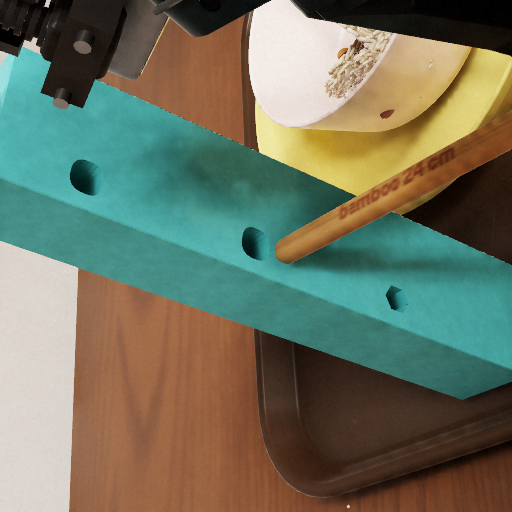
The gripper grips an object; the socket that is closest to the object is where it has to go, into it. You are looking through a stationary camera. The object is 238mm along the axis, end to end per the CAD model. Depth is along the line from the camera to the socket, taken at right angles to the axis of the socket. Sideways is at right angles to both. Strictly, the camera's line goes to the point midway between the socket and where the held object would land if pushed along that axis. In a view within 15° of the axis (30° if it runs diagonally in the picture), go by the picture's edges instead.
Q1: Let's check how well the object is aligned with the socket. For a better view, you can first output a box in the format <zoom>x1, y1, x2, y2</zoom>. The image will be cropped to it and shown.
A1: <zoom>200, 180, 340, 320</zoom>
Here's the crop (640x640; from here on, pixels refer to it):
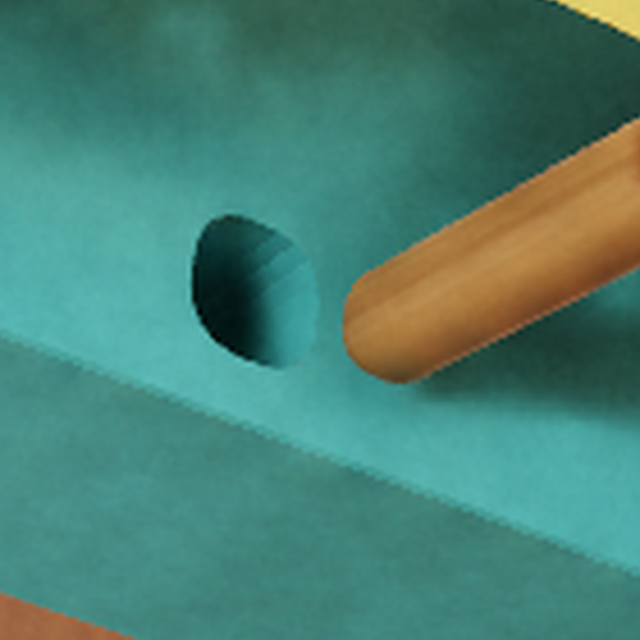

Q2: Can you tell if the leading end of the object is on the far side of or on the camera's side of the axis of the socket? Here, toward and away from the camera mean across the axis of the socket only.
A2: Far side

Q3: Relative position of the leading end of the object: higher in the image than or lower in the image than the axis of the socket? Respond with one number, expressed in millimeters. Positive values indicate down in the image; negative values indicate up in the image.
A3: 6.6

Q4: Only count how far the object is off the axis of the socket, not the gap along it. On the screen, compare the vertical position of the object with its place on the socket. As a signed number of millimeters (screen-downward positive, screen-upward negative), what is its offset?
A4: +6.6 mm

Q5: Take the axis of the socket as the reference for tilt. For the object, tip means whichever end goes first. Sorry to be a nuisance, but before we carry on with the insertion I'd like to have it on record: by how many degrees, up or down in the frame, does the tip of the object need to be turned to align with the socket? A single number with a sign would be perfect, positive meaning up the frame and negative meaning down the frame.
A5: -3°
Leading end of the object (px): (375, 335)
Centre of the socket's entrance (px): (255, 291)
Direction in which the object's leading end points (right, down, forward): [-0.60, 0.33, 0.72]
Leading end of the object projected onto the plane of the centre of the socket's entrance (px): (363, 343)
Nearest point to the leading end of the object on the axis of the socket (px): (267, 283)
